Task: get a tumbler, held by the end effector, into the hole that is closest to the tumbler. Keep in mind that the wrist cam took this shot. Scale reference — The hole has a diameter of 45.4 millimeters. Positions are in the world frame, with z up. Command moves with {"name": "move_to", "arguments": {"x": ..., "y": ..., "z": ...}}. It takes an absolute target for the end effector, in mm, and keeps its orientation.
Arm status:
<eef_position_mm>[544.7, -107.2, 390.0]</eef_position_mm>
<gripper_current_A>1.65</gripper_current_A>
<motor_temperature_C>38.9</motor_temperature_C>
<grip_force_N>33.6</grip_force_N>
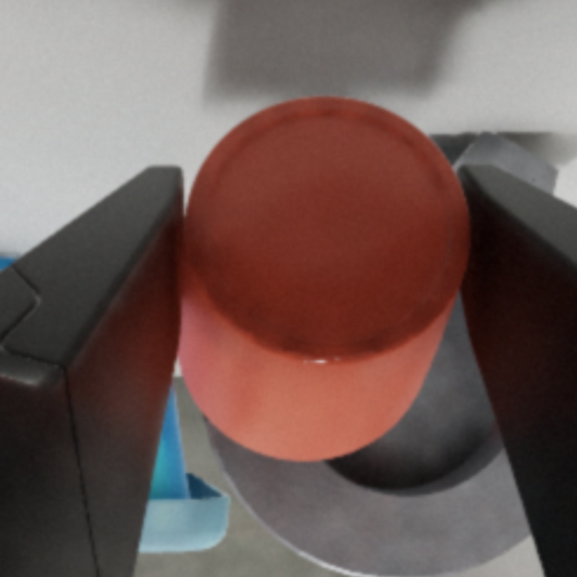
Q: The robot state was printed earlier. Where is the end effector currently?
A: [544.7, -107.2, 390.0]
